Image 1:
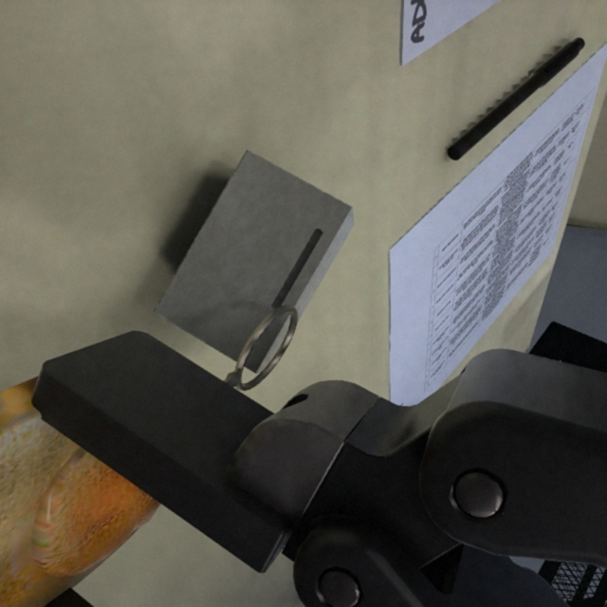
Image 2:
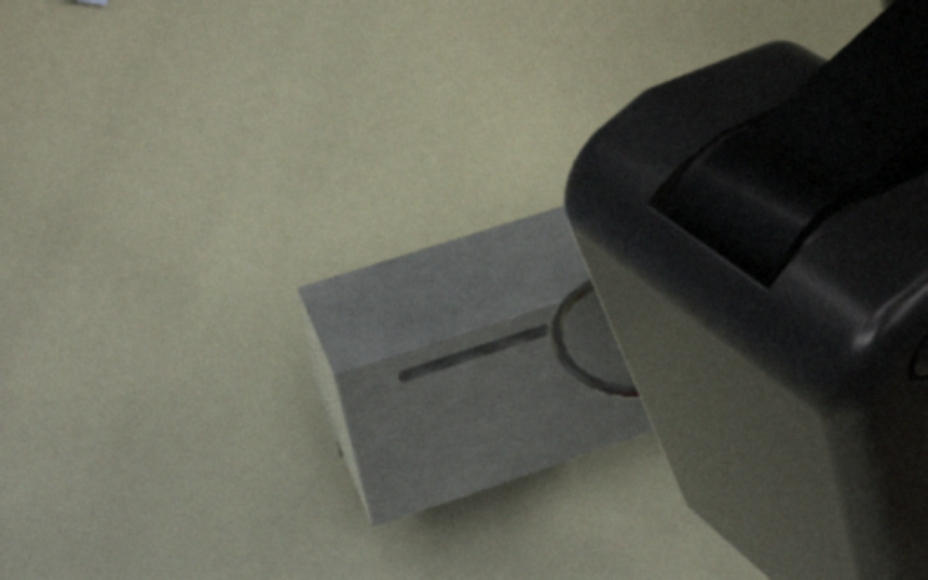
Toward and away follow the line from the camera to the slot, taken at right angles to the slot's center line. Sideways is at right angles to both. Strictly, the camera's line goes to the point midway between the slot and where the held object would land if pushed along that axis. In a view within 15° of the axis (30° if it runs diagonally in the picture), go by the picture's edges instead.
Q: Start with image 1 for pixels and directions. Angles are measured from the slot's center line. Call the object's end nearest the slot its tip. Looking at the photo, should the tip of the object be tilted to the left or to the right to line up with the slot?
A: To the left.
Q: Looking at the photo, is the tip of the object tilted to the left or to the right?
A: To the right.
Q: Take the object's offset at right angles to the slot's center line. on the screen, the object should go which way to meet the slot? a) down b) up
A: b
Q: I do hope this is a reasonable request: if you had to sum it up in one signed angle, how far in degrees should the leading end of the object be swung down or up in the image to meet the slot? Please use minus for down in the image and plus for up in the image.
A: -14°
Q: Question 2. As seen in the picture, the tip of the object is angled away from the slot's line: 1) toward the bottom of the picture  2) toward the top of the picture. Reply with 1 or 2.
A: 2
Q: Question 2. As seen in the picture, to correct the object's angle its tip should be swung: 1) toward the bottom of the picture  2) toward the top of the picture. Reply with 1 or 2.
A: 1
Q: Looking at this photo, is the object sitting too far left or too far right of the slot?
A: It's sitting too far left.
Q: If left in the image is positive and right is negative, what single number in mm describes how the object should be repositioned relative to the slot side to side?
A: -1.6 mm
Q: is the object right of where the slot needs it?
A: no
